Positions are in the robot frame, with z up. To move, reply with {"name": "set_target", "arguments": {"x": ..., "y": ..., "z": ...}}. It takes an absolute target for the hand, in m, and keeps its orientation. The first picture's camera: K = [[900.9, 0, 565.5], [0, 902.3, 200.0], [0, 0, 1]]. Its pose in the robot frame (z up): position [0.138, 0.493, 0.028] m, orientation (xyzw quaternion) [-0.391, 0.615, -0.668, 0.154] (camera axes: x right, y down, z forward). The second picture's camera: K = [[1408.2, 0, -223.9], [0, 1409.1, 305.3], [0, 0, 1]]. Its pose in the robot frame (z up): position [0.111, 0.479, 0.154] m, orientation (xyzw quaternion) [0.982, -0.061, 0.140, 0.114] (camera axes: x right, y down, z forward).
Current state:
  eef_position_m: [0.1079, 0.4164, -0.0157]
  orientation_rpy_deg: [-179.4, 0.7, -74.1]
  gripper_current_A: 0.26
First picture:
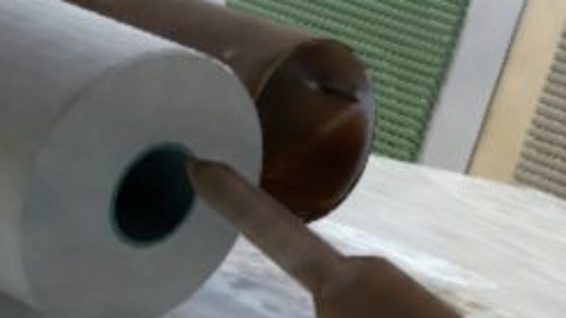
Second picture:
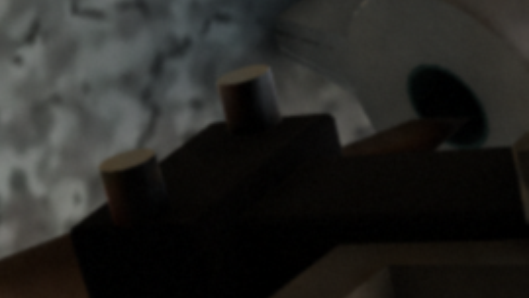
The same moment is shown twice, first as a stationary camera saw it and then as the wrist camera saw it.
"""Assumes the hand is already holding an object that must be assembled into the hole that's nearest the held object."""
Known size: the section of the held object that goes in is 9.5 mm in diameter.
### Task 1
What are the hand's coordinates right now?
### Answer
[0.1079, 0.4164, -0.0157]
